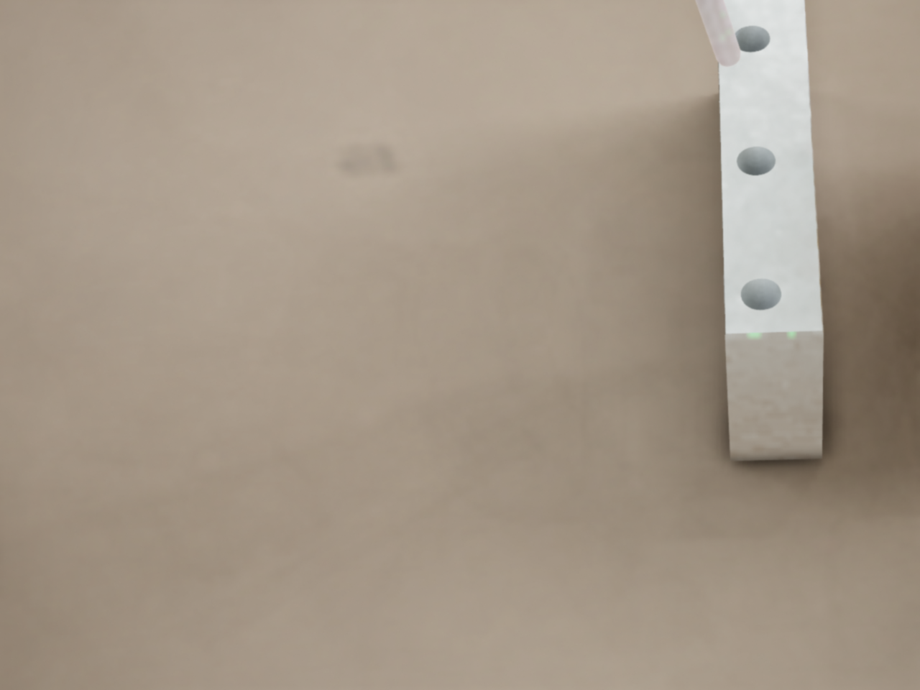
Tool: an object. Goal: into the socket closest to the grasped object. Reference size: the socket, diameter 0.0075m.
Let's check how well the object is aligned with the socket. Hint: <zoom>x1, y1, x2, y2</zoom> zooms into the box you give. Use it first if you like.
<zoom>620, 0, 860, 240</zoom>
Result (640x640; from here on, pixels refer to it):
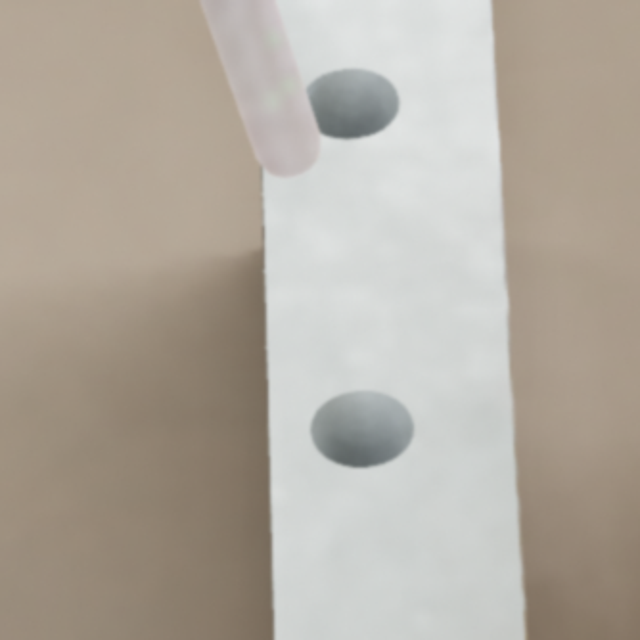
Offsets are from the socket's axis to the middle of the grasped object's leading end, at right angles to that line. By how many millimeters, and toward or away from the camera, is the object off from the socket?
7.7 mm away from the camera.
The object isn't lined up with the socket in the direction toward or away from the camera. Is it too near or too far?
Too far
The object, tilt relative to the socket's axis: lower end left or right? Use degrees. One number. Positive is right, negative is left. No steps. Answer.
+13
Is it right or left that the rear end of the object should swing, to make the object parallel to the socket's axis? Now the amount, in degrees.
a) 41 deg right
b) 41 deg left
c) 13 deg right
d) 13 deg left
c
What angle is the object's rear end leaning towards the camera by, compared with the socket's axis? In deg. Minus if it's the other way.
-6
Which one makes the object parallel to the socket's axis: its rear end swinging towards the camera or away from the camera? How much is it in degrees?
6 deg towards
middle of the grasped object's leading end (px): (295, 166)
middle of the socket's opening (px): (362, 429)
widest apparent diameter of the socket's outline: 104 px
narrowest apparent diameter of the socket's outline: 76 px
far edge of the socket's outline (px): (360, 390)
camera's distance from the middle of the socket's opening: 45.8 cm
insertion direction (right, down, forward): [0.12, 0.61, 0.79]
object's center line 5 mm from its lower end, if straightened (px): (293, 116)
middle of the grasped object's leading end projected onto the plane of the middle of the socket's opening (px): (301, 353)
